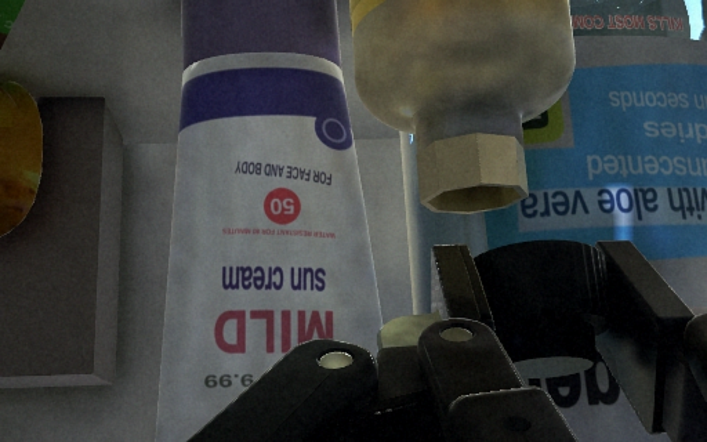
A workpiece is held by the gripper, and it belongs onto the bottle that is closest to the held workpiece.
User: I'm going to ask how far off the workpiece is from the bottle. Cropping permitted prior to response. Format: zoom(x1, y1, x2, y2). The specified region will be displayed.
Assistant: zoom(300, 72, 670, 442)
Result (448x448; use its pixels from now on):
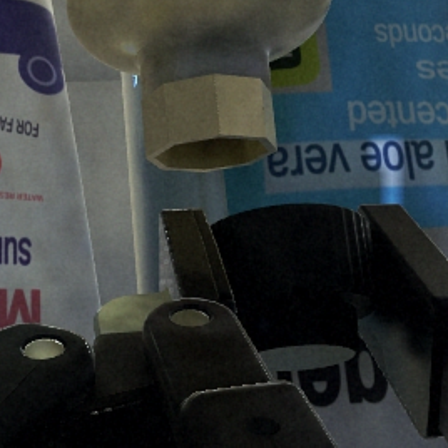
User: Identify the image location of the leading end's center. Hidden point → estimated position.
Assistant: x=281, y=233
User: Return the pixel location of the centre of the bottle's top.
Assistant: x=211, y=154
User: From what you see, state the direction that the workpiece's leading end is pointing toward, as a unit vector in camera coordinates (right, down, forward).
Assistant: [-0.04, -0.92, 0.40]
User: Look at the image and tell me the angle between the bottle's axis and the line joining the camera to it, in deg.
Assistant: 74°
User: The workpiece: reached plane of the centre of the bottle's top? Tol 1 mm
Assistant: No
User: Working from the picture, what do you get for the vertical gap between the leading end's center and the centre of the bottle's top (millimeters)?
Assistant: 14.6 mm
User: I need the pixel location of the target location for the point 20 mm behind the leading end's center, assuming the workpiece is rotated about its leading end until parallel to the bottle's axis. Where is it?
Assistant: x=295, y=357
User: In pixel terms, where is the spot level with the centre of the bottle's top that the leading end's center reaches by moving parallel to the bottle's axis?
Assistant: x=272, y=147
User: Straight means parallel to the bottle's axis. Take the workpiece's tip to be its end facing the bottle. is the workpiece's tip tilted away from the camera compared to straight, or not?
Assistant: yes
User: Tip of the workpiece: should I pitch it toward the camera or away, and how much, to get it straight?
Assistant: Toward, 8°
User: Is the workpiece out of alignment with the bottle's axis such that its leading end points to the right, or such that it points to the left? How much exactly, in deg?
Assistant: Left, 1°
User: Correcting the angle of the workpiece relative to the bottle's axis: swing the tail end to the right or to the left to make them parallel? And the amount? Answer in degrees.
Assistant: Left, 1°
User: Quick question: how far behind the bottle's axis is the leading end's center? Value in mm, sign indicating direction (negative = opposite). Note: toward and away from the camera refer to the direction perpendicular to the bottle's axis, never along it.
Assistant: -0.5
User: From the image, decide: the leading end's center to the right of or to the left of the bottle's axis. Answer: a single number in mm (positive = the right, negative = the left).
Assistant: 10.0
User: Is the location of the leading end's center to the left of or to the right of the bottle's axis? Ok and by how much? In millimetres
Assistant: Right, 10.0 mm
